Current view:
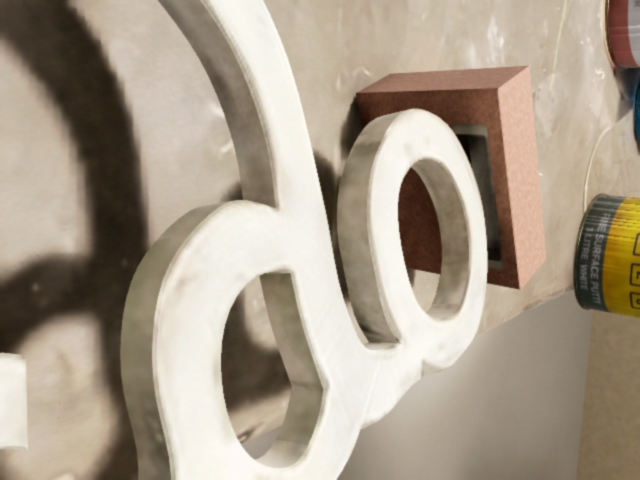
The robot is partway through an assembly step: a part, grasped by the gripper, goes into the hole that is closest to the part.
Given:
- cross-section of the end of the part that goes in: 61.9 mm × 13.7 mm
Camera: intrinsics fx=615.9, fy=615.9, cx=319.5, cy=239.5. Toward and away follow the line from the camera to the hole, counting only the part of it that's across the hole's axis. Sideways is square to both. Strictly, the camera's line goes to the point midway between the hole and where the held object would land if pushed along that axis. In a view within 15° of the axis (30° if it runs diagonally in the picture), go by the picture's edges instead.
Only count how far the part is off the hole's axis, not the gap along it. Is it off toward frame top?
Yes
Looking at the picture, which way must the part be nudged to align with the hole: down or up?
Down
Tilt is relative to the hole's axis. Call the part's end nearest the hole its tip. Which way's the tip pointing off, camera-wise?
Away from the camera.
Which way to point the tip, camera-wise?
Toward the camera.
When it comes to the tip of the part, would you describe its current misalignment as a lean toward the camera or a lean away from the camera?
Away
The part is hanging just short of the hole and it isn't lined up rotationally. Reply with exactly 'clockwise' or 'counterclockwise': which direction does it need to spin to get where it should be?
clockwise
